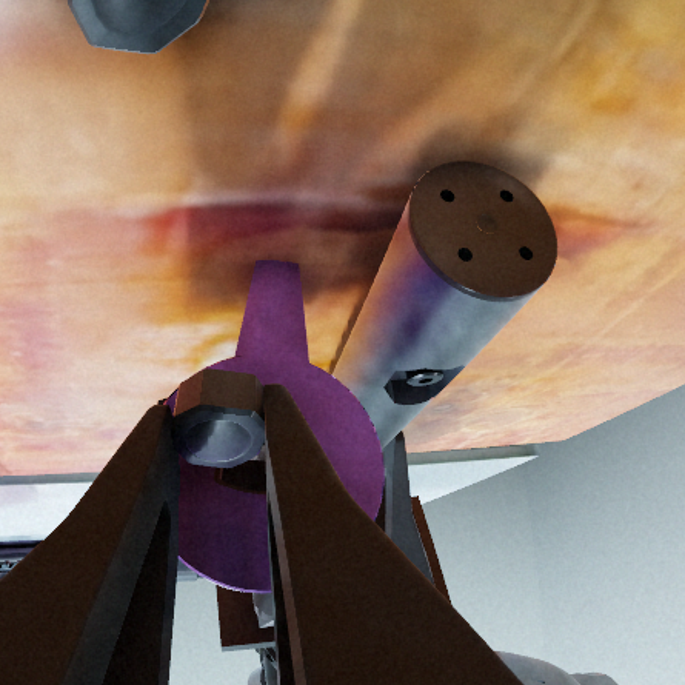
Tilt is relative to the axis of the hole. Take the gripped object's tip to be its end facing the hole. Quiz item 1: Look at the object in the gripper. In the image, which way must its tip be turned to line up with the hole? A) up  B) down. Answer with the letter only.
A

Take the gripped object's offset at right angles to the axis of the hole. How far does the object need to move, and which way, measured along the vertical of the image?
3 mm toward the bottom

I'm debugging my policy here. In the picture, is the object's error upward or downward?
Upward

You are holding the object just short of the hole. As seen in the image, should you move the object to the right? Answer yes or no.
Yes

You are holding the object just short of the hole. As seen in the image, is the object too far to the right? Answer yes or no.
No

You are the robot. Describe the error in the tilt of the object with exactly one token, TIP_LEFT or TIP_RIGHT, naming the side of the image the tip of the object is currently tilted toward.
TIP_LEFT

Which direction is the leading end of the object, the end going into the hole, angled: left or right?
left
